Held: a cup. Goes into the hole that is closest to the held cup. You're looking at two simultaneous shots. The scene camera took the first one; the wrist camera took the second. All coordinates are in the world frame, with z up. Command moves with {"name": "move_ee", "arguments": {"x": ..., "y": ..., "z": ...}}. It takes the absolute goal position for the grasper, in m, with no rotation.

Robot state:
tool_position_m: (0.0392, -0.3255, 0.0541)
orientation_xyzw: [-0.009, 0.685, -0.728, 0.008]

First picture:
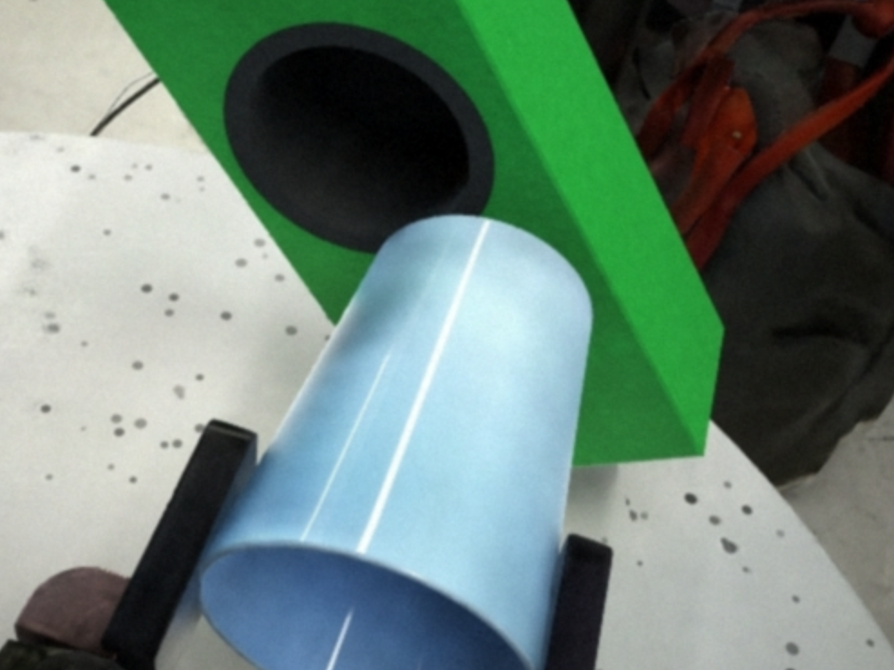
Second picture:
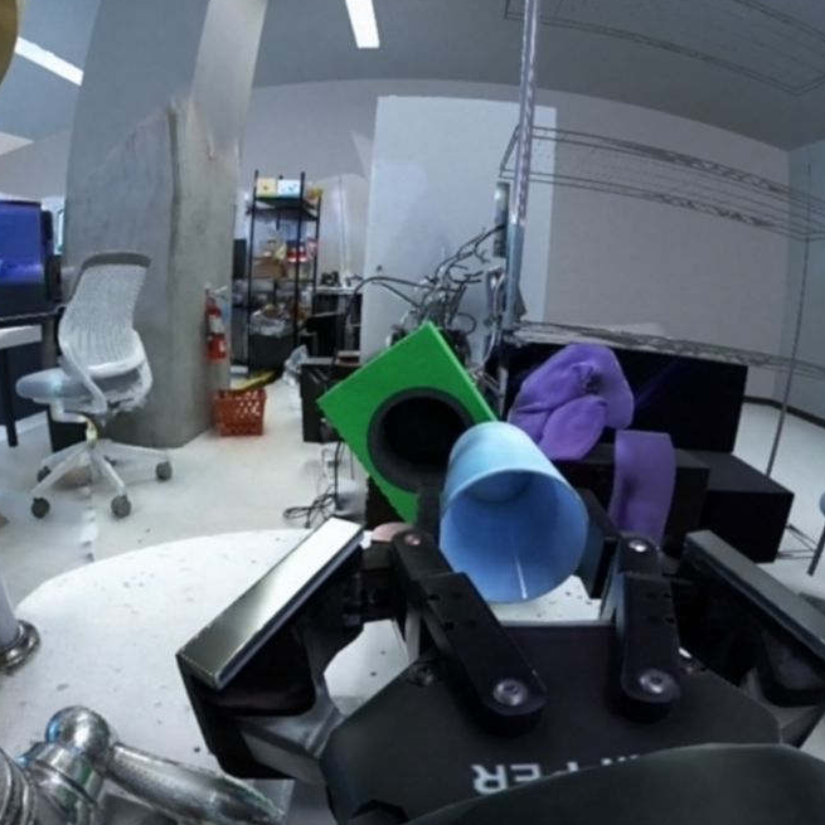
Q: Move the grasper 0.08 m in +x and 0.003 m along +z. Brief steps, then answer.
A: Now at (0.0392, -0.3255, 0.0541)
Move by (0.0800, 0.0000, 0.0030)
x: 0.0392 + 0.0800 = 0.1192
y: -0.3255 + 0.0000 = -0.3255
z: 0.0541 + 0.0030 = 0.0571
Final answer: {"name": "move_ee", "arguments": {"x": 0.1192, "y": -0.3255, "z": 0.0571}}
